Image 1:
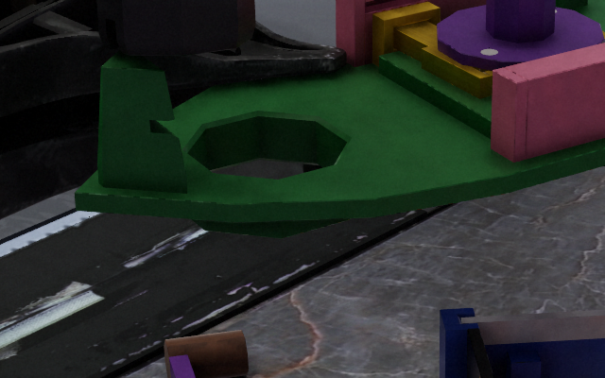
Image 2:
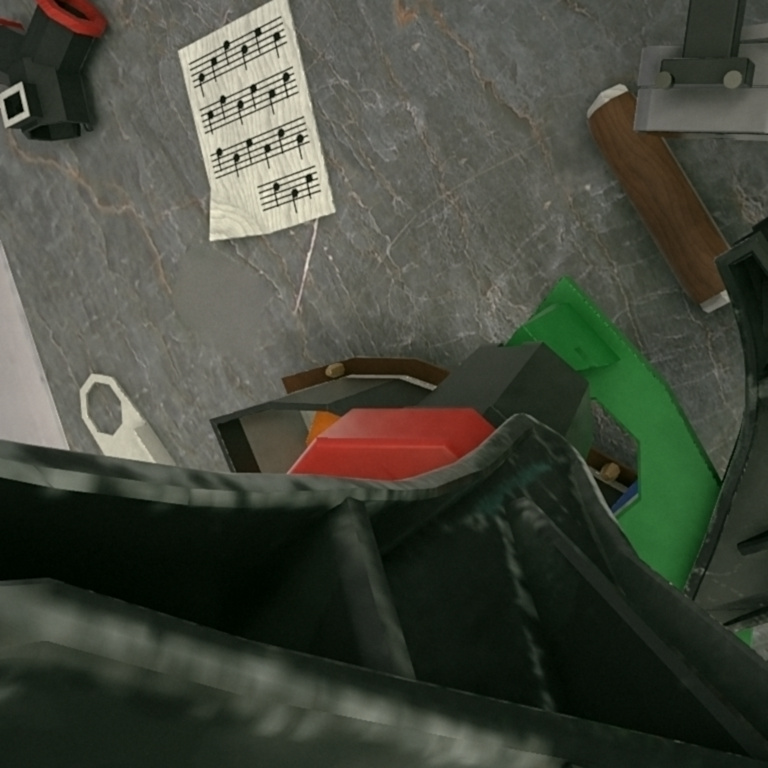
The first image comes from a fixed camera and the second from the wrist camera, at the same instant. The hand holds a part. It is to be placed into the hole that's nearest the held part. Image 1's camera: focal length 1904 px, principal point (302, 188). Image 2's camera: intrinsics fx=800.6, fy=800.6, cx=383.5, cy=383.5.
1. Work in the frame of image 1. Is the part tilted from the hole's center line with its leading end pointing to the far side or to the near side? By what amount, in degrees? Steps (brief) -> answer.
If it were straight, the part would be seen about 69° from end-on
It's seen about 80° from end-on
Its back end leans 80 - 69 = 11° to the far side, so its leading end points to the near side
So: 11° to the near side
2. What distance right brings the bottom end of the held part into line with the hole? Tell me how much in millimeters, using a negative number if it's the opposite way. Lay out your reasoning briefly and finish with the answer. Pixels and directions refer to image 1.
Leading end at (178, 43), hole at (268, 144)
Gap along the axis ≈ 38.7 mm
Pushed straight in, it lands at (185, 167)
Its miss has a component of 84.0 px left
Scale that way ≈ 3.39 px/mm
Offset = 84.0 / 3.39 = 24.8 mm
So: 24.8
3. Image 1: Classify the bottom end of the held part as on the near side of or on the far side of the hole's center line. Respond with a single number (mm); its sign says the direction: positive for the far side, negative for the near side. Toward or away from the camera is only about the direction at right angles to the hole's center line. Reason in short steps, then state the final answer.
Image 1: leading end at (178, 43), hole at (268, 144)
Image 2: leading end at (520, 408), hole at (569, 465)
Let g be the gap along the axis, d the offset away from image 1's camera, and s the offset to the right in image 1
s ≈ -24.8 mm
In image 1 it looks 29.5 mm out along the axis: 0.91 g + 0.41 d + 0.01 s = 29.5
In image 2 it looks -21.3 mm across the axis (down is positive): 0.93 d + 0.36 s = -21.3
Solving: g = 38.7 mm, d = -13.3 mm
So: -13.3
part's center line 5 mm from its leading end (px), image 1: (177, 25)
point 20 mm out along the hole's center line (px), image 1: (266, 82)
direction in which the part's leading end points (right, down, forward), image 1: [0.04, 0.97, 0.25]
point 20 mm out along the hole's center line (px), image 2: (548, 482)
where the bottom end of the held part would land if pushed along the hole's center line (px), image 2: (565, 382)
